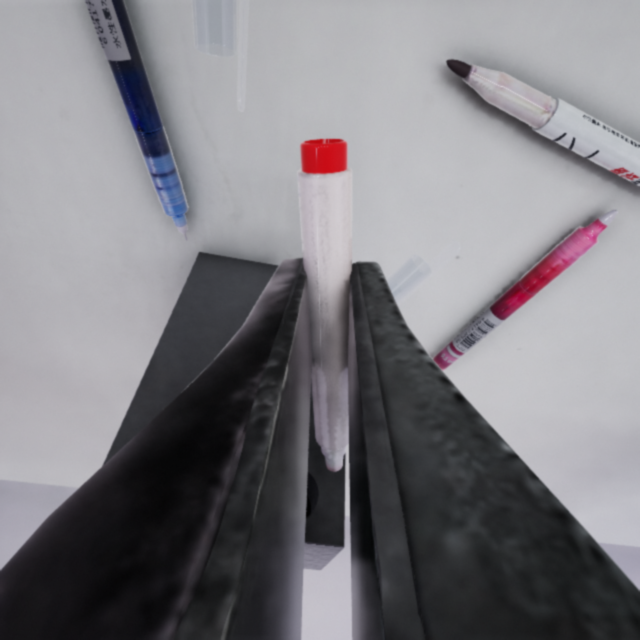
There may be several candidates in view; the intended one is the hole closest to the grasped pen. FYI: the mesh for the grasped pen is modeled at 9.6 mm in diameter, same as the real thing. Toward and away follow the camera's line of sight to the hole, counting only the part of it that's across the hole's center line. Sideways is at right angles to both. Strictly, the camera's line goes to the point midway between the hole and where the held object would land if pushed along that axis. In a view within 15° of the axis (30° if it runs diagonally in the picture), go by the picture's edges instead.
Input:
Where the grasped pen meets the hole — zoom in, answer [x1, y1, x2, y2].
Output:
[230, 370, 420, 560]
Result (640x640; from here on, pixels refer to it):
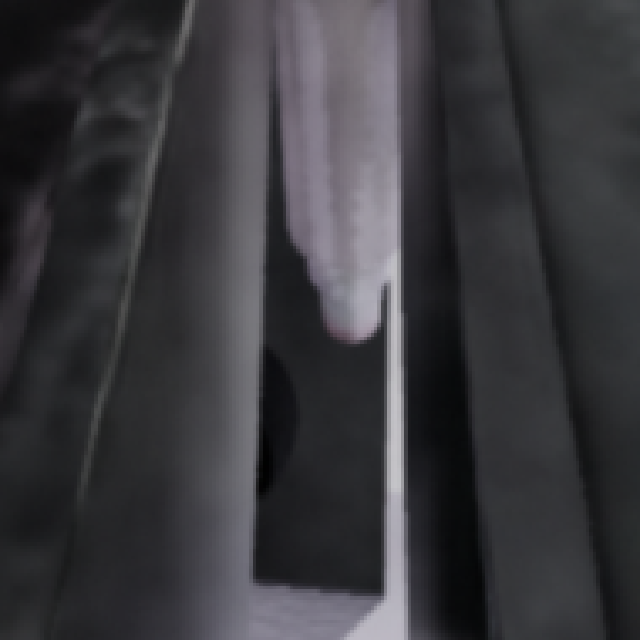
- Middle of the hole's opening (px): x=211, y=413
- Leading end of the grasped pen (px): x=351, y=326
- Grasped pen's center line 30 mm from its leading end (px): x=342, y=55
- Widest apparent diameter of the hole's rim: 187 px
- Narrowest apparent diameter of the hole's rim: 175 px
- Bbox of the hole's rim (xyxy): [122, 324, 298, 511]
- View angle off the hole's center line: 18 degrees
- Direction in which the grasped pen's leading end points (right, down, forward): [0.04, 0.85, 0.52]
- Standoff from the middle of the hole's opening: 11.4 mm
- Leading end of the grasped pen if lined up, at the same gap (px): x=228, y=368
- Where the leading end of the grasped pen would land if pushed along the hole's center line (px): x=326, y=373
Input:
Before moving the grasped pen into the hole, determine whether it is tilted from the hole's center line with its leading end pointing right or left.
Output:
Right
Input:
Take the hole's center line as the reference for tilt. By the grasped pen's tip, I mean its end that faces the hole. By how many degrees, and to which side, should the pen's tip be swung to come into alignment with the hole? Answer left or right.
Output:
18 degrees, left
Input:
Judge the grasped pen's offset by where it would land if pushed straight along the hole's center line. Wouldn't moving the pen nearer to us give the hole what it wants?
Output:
Yes
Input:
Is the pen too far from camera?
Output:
Yes
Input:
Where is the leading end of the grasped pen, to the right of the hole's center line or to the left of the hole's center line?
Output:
Right
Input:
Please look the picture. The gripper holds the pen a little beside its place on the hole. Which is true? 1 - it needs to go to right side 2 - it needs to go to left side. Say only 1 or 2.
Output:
2
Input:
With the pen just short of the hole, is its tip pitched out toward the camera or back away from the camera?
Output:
Out toward the camera
